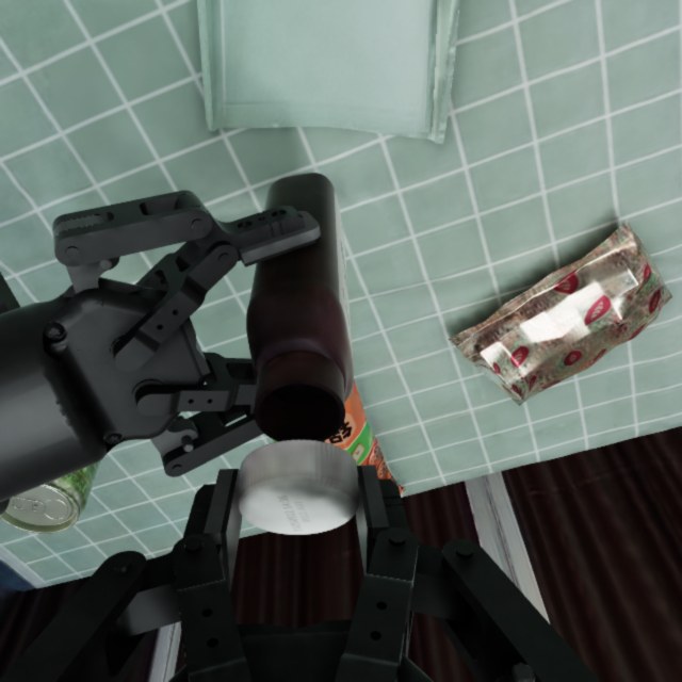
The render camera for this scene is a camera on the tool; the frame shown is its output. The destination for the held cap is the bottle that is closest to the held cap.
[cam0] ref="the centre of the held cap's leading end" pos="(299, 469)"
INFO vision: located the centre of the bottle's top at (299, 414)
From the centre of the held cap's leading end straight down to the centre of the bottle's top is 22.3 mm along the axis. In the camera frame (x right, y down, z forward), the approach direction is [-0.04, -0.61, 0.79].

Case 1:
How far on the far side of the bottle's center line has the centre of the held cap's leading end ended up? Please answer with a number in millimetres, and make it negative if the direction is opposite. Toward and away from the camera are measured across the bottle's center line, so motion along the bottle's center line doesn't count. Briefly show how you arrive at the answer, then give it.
Leading end at (299, 469), bottle at (299, 414)
Gap along the axis ≈ 22.3 mm
Pushed straight on, it lands at (300, 424)
Its miss has a component of 9.6 px away from the camera
Scale that way ≈ 1.86 px/mm
Offset = 9.6 / 1.86 = 5.2 mm
Answer: 5.2
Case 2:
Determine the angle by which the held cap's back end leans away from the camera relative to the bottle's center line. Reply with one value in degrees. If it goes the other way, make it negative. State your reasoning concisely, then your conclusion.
If it were straight, the held cap would be seen about 50° from end-on
It's seen about 62° from end-on
Its back end leans 62 - 50 = 12° away from the camera, so its leading end points towards the camera
Answer: 12
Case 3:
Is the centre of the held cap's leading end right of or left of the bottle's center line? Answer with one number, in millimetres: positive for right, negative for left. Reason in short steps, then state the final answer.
Leading end at (299, 469), bottle at (299, 414)
Gap along the axis ≈ 22.3 mm
Pushed straight on, it lands at (300, 424)
Its miss has a component of 0.8 px right
Scale that way ≈ 2.62 px/mm
Offset = 0.8 / 2.62 = 0.3 mm
Answer: 0.3
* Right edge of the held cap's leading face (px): (357, 469)
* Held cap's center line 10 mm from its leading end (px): (299, 495)
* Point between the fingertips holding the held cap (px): (298, 497)
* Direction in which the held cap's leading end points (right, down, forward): [-0.04, -0.76, 0.65]
